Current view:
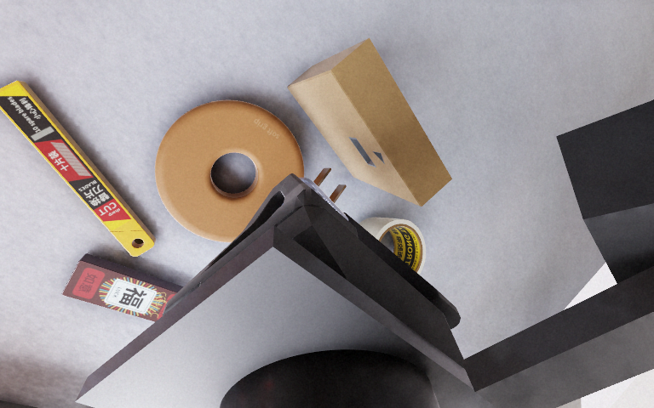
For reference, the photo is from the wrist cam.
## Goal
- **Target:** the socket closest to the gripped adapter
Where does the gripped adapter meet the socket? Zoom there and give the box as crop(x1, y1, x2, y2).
crop(300, 100, 400, 200)
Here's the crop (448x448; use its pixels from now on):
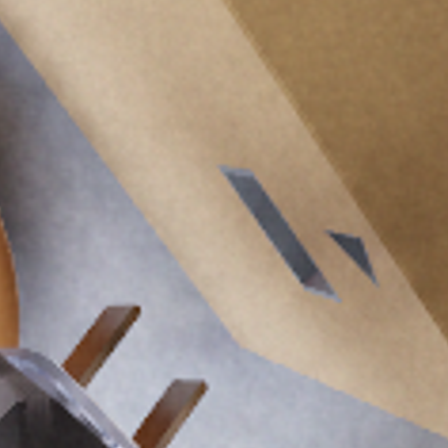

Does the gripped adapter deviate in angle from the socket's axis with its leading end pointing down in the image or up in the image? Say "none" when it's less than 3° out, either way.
up

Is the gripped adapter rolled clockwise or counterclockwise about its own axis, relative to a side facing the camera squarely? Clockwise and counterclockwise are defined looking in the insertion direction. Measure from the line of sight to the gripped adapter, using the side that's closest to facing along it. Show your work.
Across its leading end, its midline runs from [121, 302] to [195, 386]
Square to the camera, that would run from [109, 308] to [208, 382]
So it's rolled about 28° clockwise
Answer: clockwise

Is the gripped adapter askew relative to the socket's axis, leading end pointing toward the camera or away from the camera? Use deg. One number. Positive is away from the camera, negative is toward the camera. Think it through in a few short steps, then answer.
If it were straight, the gripped adapter would be seen about 81° from end-on
It's seen about 67° from end-on
Its back end leans 81 - 67 = 14° toward the camera, so its leading end points away from the camera
Answer: 14
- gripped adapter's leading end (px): [159, 345]
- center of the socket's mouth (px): [279, 233]
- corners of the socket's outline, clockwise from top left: [223, 172], [254, 177], [336, 295], [302, 284]
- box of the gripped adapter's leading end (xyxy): [106, 301, 211, 387]
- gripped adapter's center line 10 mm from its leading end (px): [111, 410]
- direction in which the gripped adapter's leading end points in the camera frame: [0.56, -0.77, 0.32]
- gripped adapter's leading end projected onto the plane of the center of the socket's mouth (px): [282, 236]
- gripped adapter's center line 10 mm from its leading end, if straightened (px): [95, 401]
